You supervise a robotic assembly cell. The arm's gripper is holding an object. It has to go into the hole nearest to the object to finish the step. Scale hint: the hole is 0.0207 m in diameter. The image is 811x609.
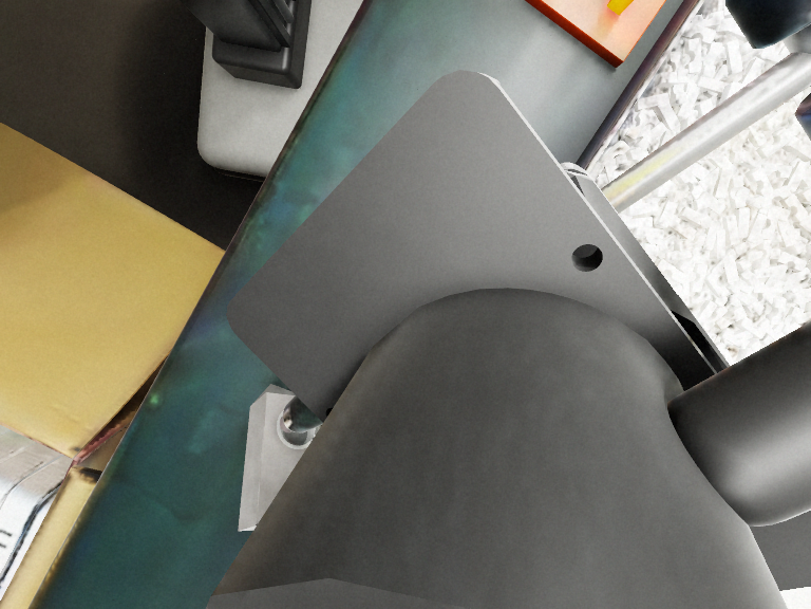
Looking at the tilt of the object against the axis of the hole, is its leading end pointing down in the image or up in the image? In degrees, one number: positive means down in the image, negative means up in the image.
9

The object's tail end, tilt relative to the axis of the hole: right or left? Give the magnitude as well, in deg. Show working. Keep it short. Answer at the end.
Leading end at [286, 424]
50 mm back along its center line: [345, 384]
If it were straight, that would be at [328, 395]
The difference has a component of 16.9 px right
At about 1.94 px/mm, that's 16.9 / 1.94 = 8.7 mm
Its tail end leans asin(8.7 / 50) = 10° that way, so its leading end points left
=> right, 10°

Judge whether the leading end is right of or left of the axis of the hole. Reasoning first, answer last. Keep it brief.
Leading end at [286, 424], hole at [298, 426]
Gap along the axis ≈ 3.1 mm
Pushed straight in, it lands at [284, 426]
Its miss has a component of 13.7 px left
Scale that way ≈ 1.74 px/mm
Offset = 13.7 / 1.74 = 7.9 mm
=> left

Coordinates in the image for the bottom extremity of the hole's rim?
[295, 445]

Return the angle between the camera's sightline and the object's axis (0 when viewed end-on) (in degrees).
40°

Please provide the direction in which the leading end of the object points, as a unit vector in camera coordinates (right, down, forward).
[-0.71, 0.53, 0.47]
